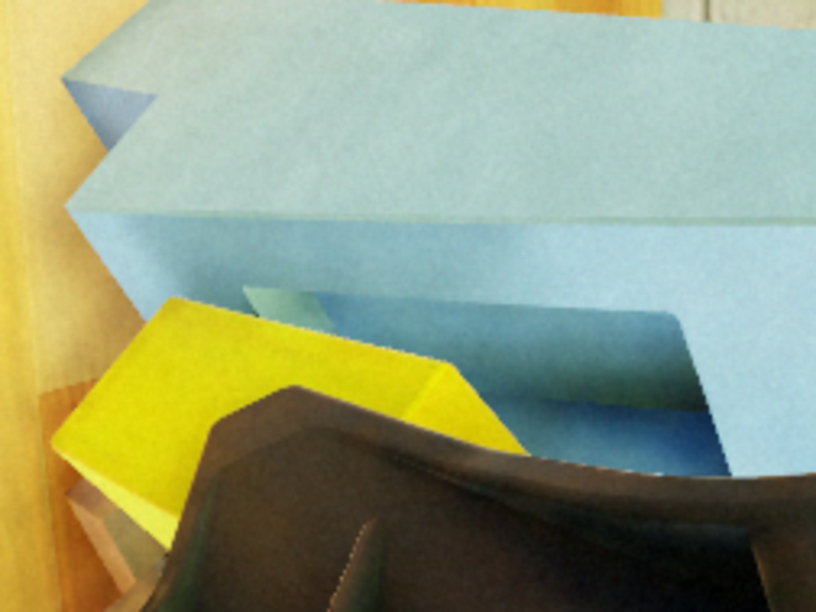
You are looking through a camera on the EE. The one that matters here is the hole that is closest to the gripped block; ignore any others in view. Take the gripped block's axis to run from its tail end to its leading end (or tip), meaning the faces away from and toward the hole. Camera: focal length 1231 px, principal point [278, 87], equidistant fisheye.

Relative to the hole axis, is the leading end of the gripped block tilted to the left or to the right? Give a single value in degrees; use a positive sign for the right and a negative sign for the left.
6
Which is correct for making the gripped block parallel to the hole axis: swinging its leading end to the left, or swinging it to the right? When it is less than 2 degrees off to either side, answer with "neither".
Left
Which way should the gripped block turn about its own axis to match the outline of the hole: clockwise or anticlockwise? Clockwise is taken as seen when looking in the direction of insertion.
Clockwise
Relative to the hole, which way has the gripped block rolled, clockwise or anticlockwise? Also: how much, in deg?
Anticlockwise, 9 degrees
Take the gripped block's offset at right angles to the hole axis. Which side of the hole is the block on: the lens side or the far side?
the far side
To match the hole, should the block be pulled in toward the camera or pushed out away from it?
Pulled in
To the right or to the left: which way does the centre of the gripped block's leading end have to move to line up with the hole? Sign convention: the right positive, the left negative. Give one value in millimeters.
13
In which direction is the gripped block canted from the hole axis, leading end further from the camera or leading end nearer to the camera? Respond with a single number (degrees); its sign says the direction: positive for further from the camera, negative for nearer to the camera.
-12
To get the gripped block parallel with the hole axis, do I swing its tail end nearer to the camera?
Yes
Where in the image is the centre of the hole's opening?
[477, 383]
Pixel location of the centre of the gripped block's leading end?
[353, 391]
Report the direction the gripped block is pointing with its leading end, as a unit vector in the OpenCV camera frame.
[0.59, -0.69, 0.41]
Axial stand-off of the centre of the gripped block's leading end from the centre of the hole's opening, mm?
7 mm
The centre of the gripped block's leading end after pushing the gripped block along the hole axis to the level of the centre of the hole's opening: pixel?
[379, 348]
